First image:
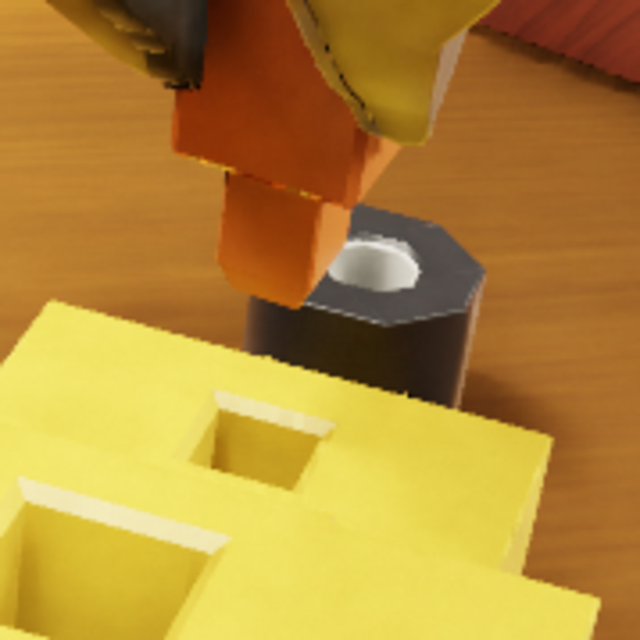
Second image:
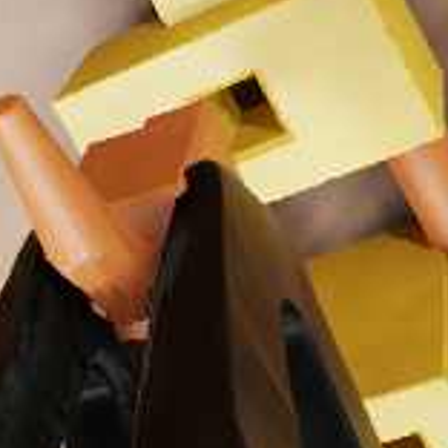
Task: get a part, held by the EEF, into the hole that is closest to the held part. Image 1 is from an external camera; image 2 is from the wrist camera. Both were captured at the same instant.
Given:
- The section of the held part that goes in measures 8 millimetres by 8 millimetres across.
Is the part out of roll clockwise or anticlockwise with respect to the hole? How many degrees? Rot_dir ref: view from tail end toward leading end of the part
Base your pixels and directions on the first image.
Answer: 5 deg clockwise
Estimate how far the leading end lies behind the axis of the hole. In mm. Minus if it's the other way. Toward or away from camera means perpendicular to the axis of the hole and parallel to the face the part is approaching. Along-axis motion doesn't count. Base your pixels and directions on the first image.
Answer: 6
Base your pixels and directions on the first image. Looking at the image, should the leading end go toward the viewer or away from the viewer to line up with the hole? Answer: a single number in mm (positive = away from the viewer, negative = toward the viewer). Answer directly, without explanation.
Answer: -6
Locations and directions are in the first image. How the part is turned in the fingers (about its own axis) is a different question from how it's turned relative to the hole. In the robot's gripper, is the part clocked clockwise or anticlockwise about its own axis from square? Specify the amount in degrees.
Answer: 4 deg clockwise
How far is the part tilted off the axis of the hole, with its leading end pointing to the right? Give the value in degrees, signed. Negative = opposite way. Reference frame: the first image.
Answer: 1
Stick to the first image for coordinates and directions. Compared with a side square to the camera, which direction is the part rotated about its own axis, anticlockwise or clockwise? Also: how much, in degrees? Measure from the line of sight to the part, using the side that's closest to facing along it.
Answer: 18 deg clockwise
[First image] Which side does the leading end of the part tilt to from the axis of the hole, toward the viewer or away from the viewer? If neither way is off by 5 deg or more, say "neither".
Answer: neither
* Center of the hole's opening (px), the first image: (256, 440)
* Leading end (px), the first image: (276, 283)
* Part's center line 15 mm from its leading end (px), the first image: (299, 118)
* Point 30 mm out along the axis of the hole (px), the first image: (305, 105)
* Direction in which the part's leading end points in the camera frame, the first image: [-0.11, 0.74, 0.66]
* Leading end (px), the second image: (193, 126)
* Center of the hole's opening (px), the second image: (239, 119)
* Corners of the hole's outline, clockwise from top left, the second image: (188, 101), (254, 73), (290, 138), (223, 164)
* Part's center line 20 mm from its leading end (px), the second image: (162, 216)
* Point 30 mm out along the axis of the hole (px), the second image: (196, 240)
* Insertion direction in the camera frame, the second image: [0.27, -0.31, 0.91]
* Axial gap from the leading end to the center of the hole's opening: 11 mm
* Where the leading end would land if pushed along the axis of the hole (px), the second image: (209, 88)
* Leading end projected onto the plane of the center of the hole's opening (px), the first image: (259, 401)
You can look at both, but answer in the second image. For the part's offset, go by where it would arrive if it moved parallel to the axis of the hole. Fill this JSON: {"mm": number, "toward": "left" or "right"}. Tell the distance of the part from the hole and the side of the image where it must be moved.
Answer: {"mm": 5, "toward": "right"}
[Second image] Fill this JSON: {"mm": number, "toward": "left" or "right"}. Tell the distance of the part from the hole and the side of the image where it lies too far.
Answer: {"mm": 5, "toward": "left"}
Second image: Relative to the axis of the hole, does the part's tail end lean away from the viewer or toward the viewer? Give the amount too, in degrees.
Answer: 2 deg away
